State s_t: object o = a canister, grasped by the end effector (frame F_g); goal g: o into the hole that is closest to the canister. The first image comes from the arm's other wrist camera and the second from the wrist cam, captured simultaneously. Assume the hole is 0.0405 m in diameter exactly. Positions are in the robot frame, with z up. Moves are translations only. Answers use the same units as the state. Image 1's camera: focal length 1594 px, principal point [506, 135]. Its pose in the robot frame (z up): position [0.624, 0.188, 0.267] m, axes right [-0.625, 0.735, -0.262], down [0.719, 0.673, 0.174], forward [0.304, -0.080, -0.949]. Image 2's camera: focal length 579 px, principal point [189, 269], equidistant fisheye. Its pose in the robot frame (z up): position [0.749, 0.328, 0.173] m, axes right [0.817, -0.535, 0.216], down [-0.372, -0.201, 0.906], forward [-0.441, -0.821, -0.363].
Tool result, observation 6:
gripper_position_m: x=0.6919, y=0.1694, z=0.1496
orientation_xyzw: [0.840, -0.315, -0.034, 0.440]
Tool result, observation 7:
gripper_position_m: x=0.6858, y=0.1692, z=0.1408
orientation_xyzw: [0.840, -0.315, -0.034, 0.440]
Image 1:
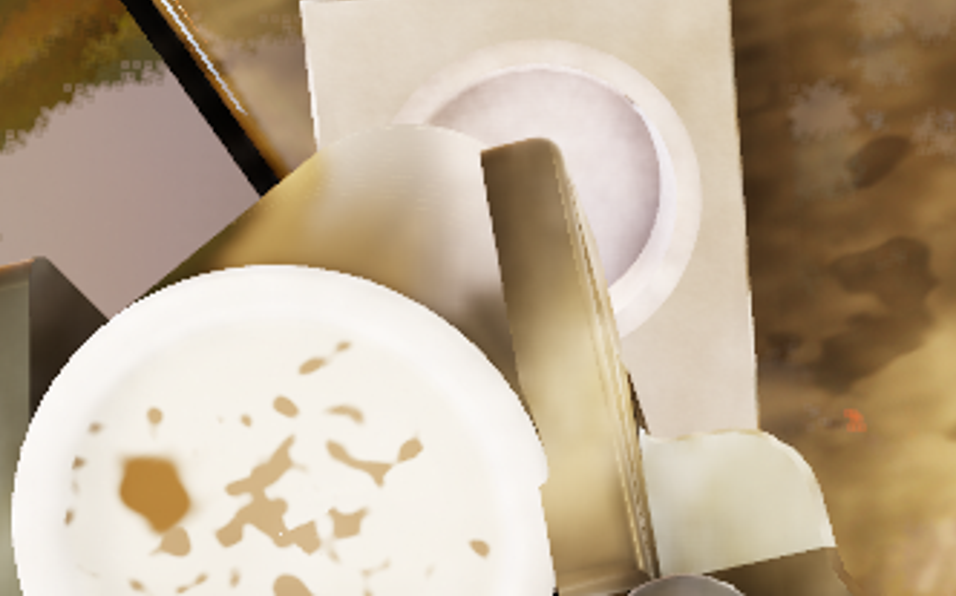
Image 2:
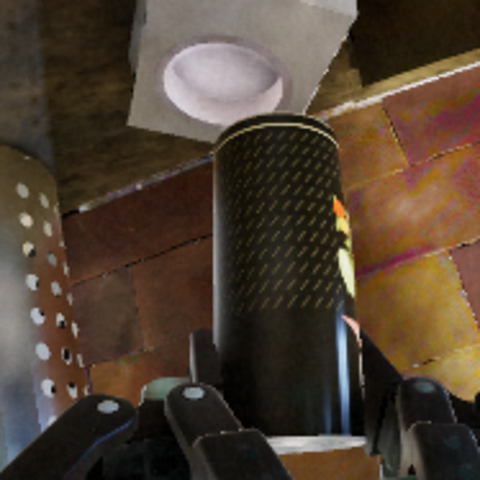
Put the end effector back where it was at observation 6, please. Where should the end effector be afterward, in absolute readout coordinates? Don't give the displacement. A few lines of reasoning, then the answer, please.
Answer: Now at x=0.6858, y=0.1692, z=0.1408
Move by x=0.0061, y=0.0002, z=0.0088
x: 0.6858 + 0.0061 = 0.6919
y: 0.1692 + 0.0002 = 0.1694
z: 0.1408 + 0.0088 = 0.1496
Answer: x=0.6919, y=0.1694, z=0.1496
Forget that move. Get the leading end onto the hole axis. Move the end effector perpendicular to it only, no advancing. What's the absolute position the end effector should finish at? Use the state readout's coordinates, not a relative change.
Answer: x=0.6710, y=0.1796, z=0.1343
